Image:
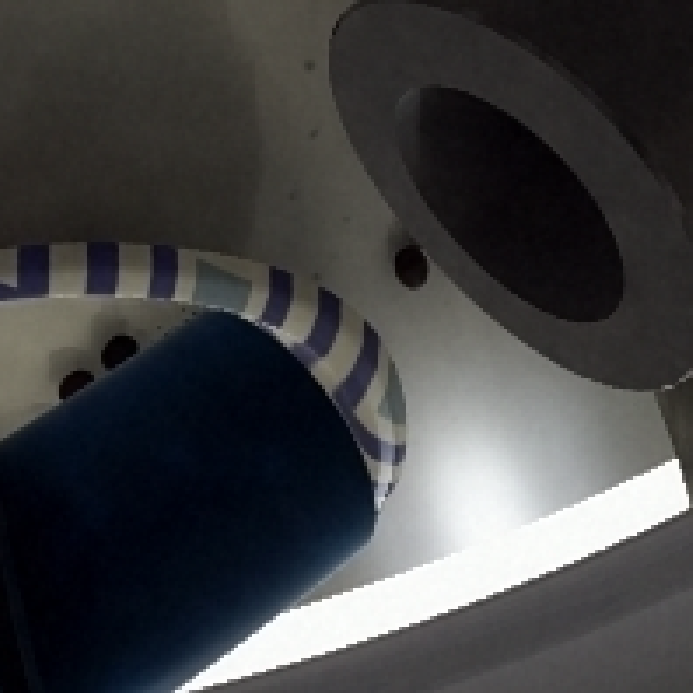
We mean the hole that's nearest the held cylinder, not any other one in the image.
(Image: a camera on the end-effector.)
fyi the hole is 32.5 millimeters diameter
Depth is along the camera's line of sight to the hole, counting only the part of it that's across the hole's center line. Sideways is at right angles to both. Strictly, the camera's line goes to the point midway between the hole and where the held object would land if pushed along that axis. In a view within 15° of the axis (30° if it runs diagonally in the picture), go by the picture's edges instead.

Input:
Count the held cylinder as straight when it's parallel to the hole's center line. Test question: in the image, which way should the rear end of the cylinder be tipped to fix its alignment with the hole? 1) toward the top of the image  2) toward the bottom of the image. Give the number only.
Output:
2
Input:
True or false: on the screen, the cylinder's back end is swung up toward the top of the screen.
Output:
True
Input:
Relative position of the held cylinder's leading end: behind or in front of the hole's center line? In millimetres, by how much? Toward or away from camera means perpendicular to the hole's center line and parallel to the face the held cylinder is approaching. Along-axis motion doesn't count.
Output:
0 mm
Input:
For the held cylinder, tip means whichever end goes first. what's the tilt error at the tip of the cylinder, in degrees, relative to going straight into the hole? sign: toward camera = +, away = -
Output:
-15°
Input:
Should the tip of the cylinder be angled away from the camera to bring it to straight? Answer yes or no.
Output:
no
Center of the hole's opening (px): (504, 208)
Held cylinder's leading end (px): (278, 432)
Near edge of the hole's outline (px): (555, 151)
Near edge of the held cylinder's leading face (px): (328, 389)
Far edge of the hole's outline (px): (465, 251)
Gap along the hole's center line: 34 mm
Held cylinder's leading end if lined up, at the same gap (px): (281, 435)
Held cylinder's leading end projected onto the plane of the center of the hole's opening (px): (502, 204)
